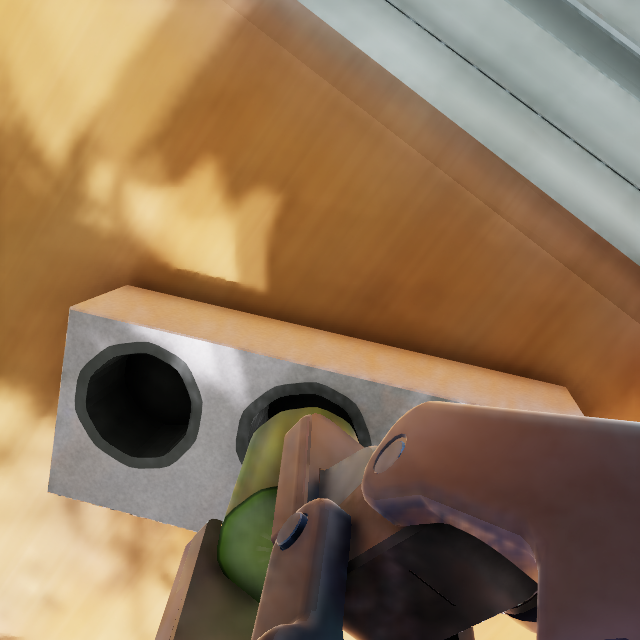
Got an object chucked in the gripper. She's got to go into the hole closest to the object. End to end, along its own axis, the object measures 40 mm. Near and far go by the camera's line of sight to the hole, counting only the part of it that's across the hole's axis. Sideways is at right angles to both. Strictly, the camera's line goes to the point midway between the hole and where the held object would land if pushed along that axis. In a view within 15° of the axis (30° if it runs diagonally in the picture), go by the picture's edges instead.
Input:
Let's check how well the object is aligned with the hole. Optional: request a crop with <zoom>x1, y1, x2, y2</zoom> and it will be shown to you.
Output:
<zoom>160, 320, 420, 580</zoom>
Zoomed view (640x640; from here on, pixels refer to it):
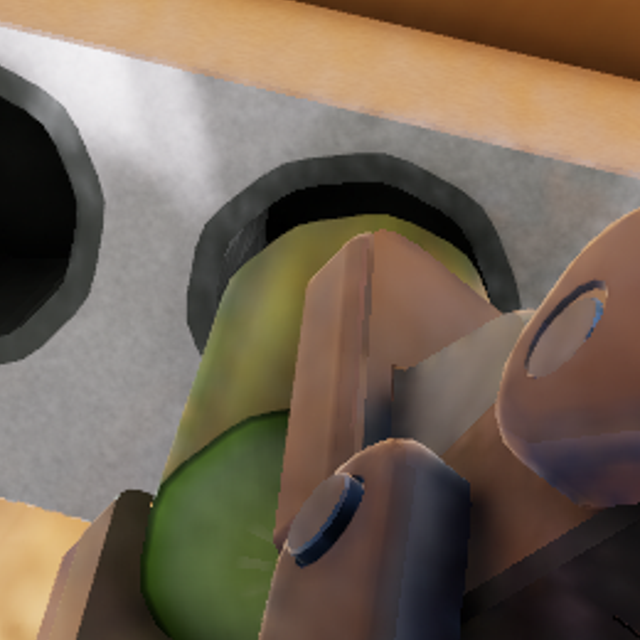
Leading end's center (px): (358, 349)
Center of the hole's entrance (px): (353, 313)
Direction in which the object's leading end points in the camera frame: [0.03, -0.22, 0.98]
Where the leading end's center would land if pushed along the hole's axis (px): (373, 313)
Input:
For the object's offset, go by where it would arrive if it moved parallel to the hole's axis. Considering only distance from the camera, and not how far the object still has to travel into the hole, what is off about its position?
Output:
It is too close to the camera
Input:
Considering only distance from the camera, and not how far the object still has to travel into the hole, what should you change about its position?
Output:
Move it farther from the camera
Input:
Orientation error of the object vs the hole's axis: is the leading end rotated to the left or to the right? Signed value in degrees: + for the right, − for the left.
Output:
-6
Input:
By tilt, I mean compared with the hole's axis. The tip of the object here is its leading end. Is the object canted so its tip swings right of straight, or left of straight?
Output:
Left
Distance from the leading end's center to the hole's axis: 1.9 mm
